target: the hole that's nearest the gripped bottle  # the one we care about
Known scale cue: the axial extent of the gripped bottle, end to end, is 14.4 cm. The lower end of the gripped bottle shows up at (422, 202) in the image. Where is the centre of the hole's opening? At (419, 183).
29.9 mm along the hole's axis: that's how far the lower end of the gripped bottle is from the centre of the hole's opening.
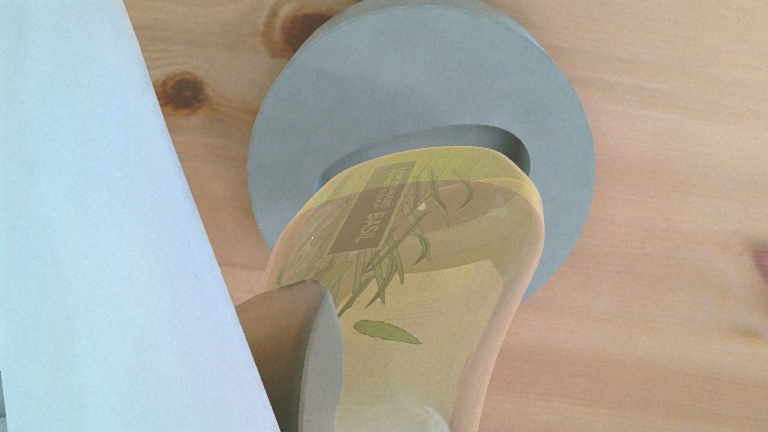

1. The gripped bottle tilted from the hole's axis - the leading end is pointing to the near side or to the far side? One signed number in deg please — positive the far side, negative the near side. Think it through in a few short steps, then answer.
Leading end at (422, 202)
50 mm back along its center line: (389, 282)
If it were straight, that would be at (423, 275)
The difference has a component of 8.0 px to the far side
At about 3.52 px/mm, that's 8.0 / 3.52 = 2.3 mm
Its tail end leans asin(2.3 / 50) = 3° that way, so its leading end points to the near side
Answer: -3

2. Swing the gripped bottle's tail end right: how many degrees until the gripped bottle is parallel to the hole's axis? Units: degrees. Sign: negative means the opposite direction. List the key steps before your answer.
Leading end at (422, 202)
50 mm back along its center line: (389, 282)
If it were straight, that would be at (423, 275)
The difference has a component of 35.1 px left
At about 3.94 px/mm, that's 35.1 / 3.94 = 8.9 mm
Its tail end leans asin(8.9 / 50) = 10° that way, so its leading end points right
Answer: 10

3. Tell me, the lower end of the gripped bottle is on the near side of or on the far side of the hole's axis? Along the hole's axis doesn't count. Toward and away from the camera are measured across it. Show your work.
Leading end at (422, 202), hole at (419, 183)
Gap along the axis ≈ 29.9 mm
Pushed straight in, it lands at (421, 171)
Its miss has a component of 12.1 px to the near side
Scale that way ≈ 2.7 px/mm
Offset = 12.1 / 2.7 = 4.5 mm
Answer: near side

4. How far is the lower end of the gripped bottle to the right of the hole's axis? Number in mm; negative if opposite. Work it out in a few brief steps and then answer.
Leading end at (422, 202), hole at (419, 183)
Gap along the axis ≈ 29.9 mm
Pushed straight in, it lands at (421, 171)
Its miss has a component of 2.3 px right
Scale that way ≈ 2.87 px/mm
Offset = 2.3 / 2.87 = 0.8 mm
Answer: 0.8
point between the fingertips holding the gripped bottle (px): (324, 393)
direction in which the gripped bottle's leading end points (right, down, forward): [0.21, -0.42, 0.88]
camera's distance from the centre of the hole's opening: 27.0 cm
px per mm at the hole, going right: 2.9
